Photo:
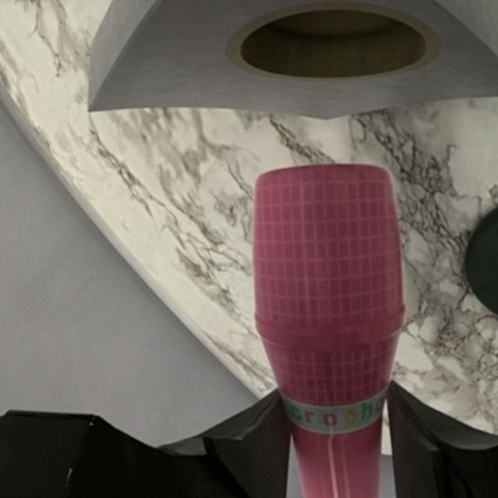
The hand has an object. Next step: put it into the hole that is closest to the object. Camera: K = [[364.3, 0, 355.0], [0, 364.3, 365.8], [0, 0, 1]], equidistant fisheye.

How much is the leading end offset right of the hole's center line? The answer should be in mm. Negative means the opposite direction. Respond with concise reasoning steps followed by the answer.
Leading end at x=322, y=167, hole at x=333, y=50
Gap along the axis ≈ 28.6 mm
Pushed straight in, it lands at x=321, y=78
Its miss has a component of 12.0 px left
Scale that way ≈ 3.83 px/mm
Offset = 12.0 / 3.83 = 3.1 mm
So: -3.1
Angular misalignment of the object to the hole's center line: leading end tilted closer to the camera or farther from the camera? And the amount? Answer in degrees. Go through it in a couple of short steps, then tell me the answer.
Leading end at x=322, y=167
50 mm back along its center line: x=330, y=326
If it were straight, that would be at x=328, y=327
The difference has a component of 1.3 px farther from the camera
At about 1.04 px/mm, that's 1.3 / 1.04 = 1.2 mm
Its back end leans asin(1.2 / 50) = 1° that way, so its leading end points closer to the camera
So: Closer, 1°
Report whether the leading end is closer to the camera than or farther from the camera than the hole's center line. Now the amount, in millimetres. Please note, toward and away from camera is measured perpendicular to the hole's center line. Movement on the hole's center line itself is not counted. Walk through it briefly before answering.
Leading end at x=322, y=167, hole at x=333, y=50
Gap along the axis ≈ 28.6 mm
Pushed straight in, it lands at x=321, y=78
Its miss has a component of 26.9 px farther from the camera
Scale that way ≈ 1.24 px/mm
Offset = 26.9 / 1.24 = 21.7 mm
So: Farther, 21.7 mm
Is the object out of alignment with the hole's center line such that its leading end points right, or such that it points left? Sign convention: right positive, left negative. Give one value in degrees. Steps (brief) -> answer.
Leading end at x=322, y=167
50 mm back along its center line: x=330, y=326
If it were straight, that would be at x=328, y=327
The difference has a component of 2.3 px right
At about 3.1 px/mm, that's 2.3 / 3.1 = 0.7 mm
Its back end leans asin(0.7 / 50) = 1° that way, so its leading end points left
So: -1
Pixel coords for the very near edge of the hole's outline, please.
x=335, y=9
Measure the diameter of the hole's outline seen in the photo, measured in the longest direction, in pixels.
187 px
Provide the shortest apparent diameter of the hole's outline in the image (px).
68 px
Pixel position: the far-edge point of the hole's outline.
x=332, y=77
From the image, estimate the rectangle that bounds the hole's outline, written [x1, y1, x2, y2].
[240, 9, 427, 77]
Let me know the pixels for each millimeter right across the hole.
4.3
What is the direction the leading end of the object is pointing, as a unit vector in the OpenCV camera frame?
[-0.03, -0.89, -0.46]
